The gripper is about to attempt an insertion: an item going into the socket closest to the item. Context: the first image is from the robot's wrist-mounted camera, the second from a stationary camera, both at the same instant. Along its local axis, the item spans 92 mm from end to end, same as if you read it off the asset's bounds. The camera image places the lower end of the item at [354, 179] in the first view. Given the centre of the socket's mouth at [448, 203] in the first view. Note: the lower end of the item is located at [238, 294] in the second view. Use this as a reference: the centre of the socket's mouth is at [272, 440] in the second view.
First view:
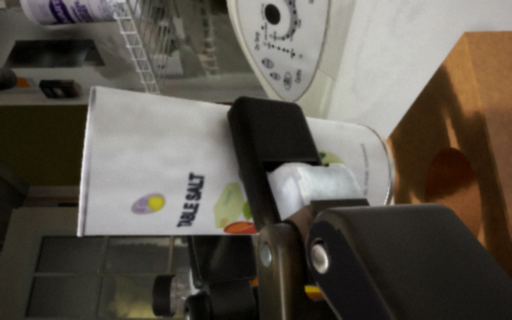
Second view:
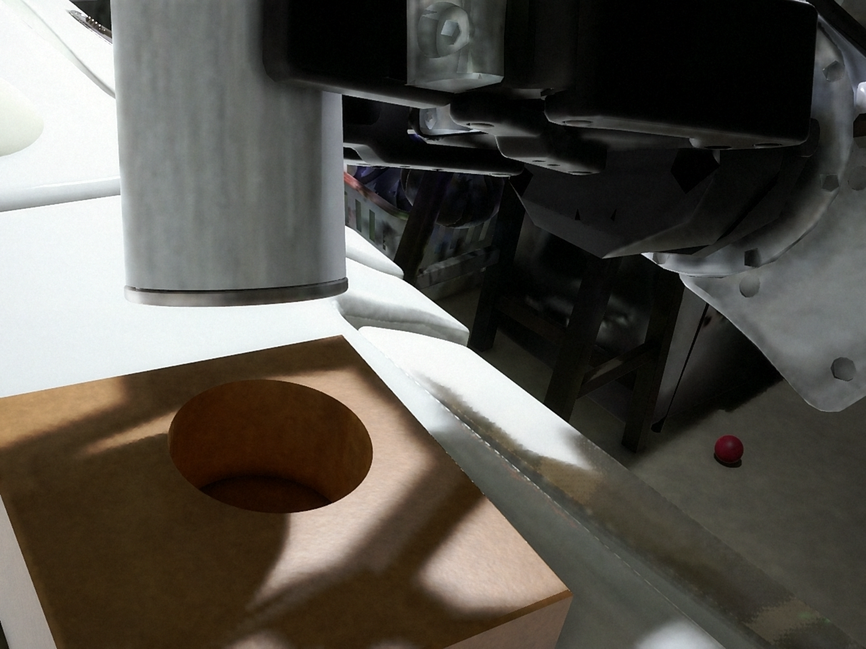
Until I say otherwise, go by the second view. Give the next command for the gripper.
Swing the item's back end 8° right and 25° closer to the camera, pivoting on its leading end. Shift the item 9.3 mm right and 0.6 mm farther from the camera. Then push it straight in.

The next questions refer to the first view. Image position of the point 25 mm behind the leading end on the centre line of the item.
[296, 174]

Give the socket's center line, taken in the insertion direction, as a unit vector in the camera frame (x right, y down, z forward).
[1.00, -0.01, -0.02]

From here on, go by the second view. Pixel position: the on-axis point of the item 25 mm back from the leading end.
[231, 158]

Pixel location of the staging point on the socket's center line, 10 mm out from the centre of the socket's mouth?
[276, 402]

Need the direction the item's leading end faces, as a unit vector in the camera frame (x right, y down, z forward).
[0.02, 0.99, 0.14]

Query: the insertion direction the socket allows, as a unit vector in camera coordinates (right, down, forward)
[-0.18, 0.84, 0.52]

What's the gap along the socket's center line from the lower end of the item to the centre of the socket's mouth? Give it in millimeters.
34.7 mm

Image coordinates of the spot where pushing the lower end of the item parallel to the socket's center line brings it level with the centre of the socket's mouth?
[226, 439]

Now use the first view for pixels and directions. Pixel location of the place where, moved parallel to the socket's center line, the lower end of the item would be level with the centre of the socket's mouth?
[448, 178]

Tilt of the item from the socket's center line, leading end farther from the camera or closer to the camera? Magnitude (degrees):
26° farther
